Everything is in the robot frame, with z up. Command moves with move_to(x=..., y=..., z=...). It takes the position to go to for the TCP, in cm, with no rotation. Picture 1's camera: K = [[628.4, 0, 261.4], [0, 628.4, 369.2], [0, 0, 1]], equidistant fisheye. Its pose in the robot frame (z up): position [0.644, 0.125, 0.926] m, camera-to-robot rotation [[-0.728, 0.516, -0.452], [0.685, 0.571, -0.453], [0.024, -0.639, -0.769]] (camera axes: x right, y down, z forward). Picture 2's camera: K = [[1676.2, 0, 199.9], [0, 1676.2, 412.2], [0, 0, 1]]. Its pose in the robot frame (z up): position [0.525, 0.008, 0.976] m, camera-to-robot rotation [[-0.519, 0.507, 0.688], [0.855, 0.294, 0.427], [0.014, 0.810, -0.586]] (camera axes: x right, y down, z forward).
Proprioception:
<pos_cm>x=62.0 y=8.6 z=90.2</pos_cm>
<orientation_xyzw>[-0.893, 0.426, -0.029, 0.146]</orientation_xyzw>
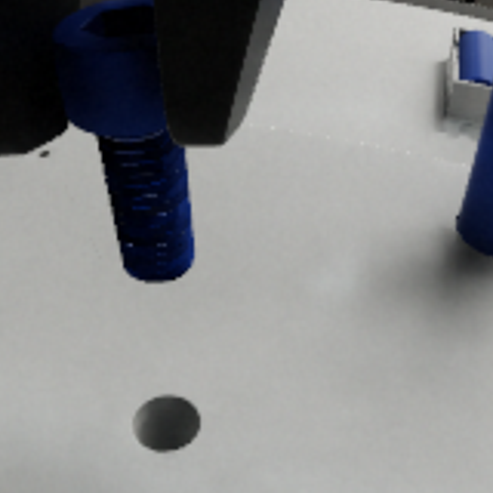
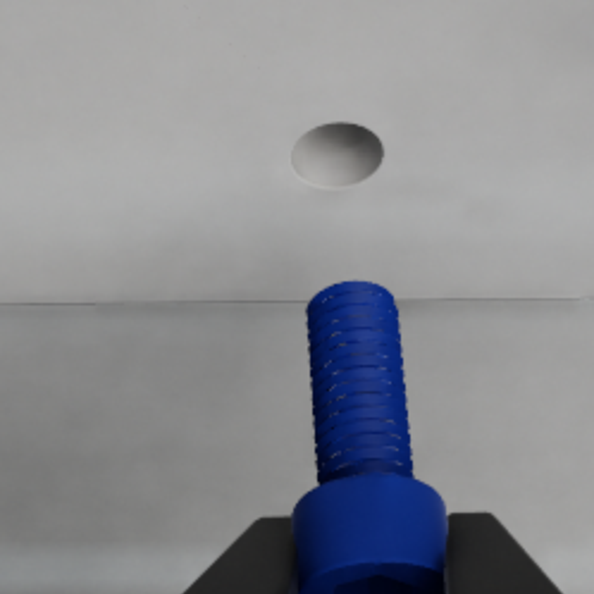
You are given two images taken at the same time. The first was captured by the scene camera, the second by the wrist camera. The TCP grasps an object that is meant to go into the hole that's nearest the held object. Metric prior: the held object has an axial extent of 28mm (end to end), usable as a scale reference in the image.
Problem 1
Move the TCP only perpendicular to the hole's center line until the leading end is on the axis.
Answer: move_to(x=62.4, y=8.9, z=90.2)

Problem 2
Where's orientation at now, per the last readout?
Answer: [-0.893, 0.426, -0.029, 0.146]

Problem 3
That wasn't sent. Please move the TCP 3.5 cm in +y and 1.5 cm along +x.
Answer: move_to(x=63.5, y=12.1, z=90.2)
